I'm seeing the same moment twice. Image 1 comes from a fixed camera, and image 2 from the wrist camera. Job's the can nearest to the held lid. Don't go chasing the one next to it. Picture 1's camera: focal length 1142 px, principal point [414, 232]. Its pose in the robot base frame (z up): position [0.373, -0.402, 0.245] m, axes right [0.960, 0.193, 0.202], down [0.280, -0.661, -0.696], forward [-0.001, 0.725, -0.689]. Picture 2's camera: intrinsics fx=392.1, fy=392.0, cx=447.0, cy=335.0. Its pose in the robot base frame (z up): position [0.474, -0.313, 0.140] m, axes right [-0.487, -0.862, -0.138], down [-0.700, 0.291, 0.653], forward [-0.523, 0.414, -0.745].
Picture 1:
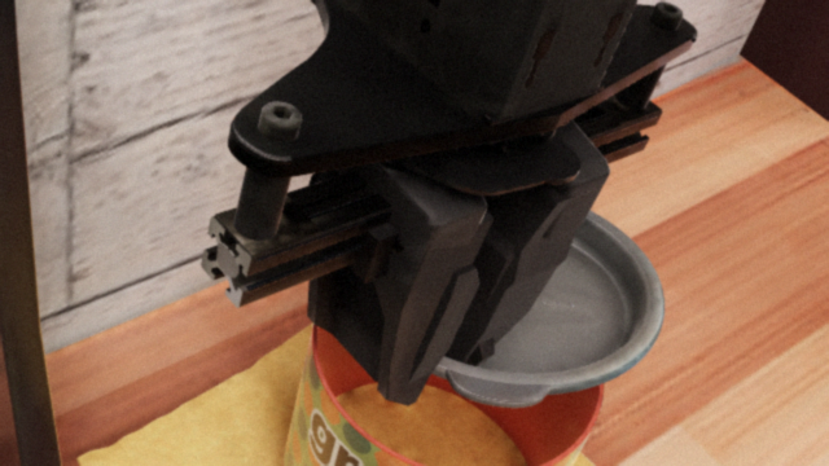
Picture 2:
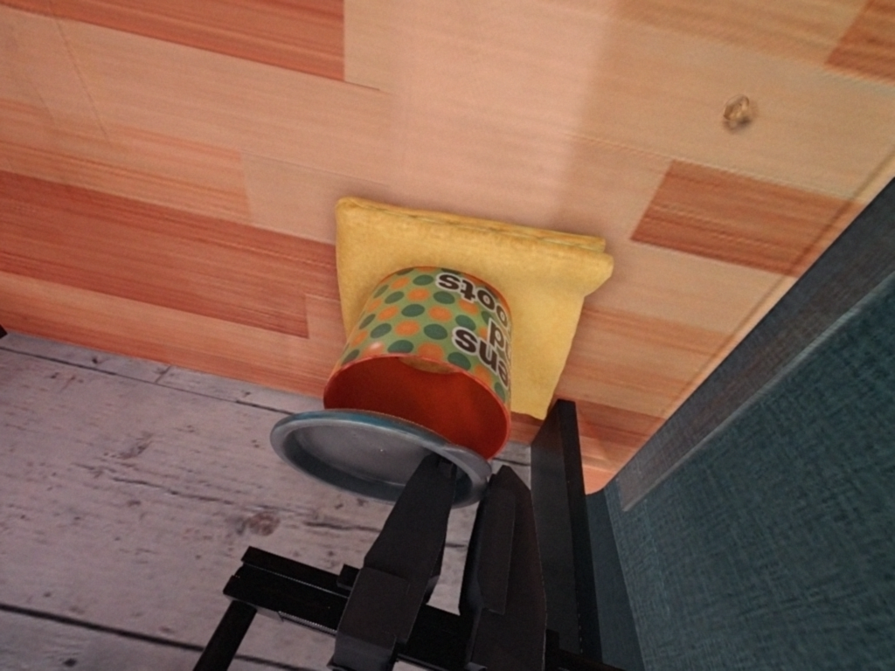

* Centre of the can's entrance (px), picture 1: [460, 351]
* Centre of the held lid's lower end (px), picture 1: [499, 298]
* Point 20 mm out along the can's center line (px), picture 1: [483, 288]
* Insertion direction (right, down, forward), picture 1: [-0.20, 0.70, 0.69]
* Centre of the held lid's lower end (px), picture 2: [384, 451]
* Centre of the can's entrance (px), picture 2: [415, 422]
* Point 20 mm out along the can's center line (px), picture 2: [401, 476]
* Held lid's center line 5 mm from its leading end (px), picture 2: [379, 466]
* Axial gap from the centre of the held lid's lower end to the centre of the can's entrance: 12.9 mm
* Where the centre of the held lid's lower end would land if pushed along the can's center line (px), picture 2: [393, 418]
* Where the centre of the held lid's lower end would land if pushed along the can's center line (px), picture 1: [484, 337]
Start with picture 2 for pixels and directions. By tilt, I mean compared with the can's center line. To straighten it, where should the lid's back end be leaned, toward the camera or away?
It should be leaned toward the camera.
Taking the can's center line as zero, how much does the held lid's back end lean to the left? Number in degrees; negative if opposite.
0
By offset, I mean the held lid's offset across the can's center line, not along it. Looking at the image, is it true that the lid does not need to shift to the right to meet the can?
No
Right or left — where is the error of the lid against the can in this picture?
Left
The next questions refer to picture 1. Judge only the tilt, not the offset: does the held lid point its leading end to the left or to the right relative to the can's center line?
Right
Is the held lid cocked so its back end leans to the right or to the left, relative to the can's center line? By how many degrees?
Left, 7 degrees
